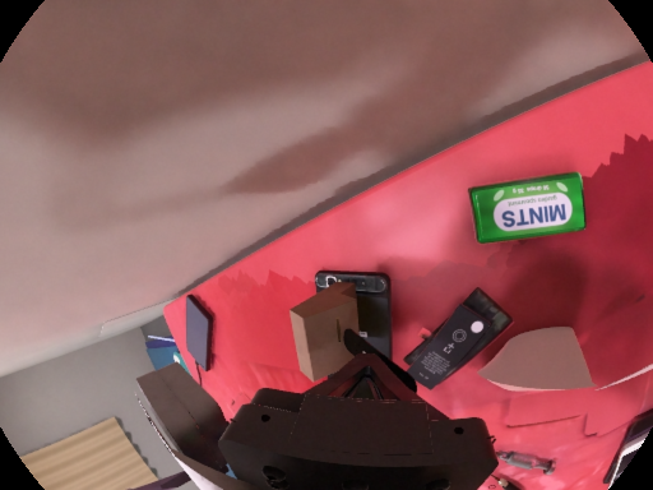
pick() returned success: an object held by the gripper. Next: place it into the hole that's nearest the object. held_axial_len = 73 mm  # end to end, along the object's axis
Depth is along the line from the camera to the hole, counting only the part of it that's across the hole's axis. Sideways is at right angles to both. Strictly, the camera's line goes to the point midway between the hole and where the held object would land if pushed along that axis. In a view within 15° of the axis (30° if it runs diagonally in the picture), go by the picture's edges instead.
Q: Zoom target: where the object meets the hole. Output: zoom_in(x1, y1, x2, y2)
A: zoom_in(280, 260, 410, 390)
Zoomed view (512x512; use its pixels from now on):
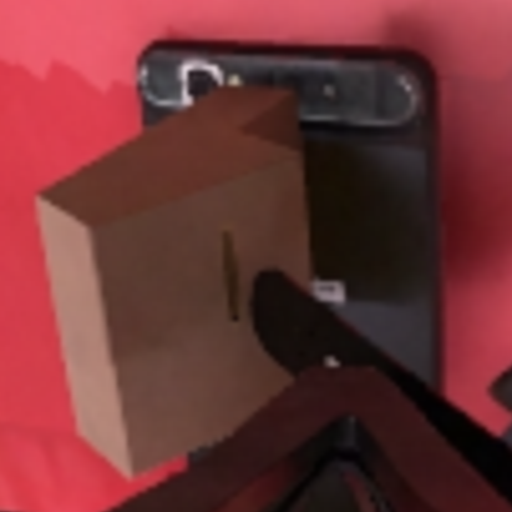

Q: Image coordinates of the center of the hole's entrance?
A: (231, 276)

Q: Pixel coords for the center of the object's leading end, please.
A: (253, 294)

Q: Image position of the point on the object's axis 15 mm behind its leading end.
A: (299, 333)

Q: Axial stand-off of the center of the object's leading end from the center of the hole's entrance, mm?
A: 4 mm

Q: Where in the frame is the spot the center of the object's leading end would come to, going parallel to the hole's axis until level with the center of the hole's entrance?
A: (241, 288)

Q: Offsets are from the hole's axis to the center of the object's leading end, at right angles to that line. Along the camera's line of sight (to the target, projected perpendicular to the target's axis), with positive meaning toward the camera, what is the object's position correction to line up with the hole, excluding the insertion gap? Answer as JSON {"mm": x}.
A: {"mm": 4}

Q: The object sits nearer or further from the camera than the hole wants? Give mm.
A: Further, 4 mm.

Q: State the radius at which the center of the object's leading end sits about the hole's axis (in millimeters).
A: 4

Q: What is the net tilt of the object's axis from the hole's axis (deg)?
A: 9
